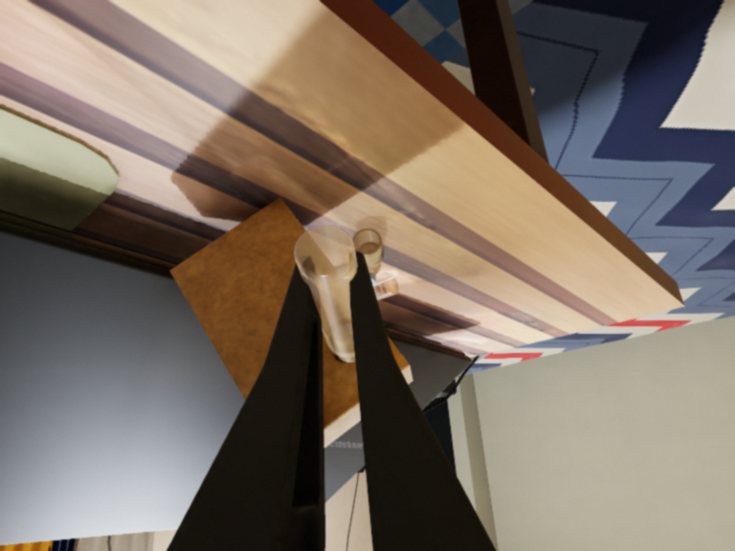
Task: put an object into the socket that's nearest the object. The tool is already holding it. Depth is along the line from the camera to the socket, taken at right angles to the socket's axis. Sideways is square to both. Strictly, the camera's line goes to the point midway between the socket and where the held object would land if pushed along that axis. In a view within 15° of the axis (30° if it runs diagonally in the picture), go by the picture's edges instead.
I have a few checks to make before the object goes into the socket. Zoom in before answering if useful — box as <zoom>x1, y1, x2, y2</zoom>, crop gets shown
<zoom>270, 270, 420, 420</zoom>
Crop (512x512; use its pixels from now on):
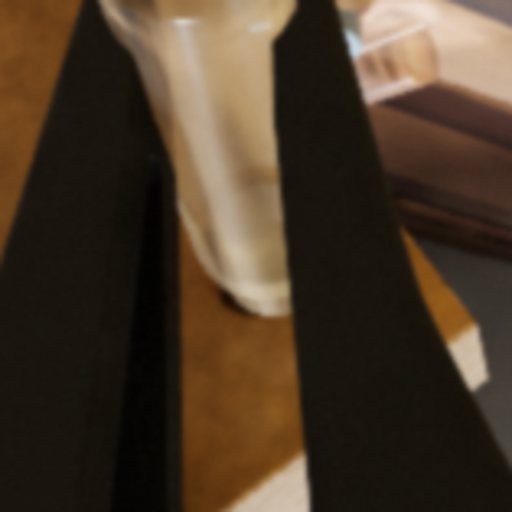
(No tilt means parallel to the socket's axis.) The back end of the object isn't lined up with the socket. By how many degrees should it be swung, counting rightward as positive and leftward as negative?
-6.1°
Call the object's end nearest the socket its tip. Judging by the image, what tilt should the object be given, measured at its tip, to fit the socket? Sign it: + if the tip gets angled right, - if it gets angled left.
6.1°
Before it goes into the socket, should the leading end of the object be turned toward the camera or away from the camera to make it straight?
away
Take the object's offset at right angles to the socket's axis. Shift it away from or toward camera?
Away
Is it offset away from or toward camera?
Toward
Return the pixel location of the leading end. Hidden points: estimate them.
(275, 267)
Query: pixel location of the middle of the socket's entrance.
(263, 246)
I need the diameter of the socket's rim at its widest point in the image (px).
142 px
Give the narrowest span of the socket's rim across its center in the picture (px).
134 px
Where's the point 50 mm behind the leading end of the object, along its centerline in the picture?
(222, 49)
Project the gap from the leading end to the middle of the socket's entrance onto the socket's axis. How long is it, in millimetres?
2.0 mm
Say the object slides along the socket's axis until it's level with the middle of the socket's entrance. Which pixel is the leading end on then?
(278, 272)
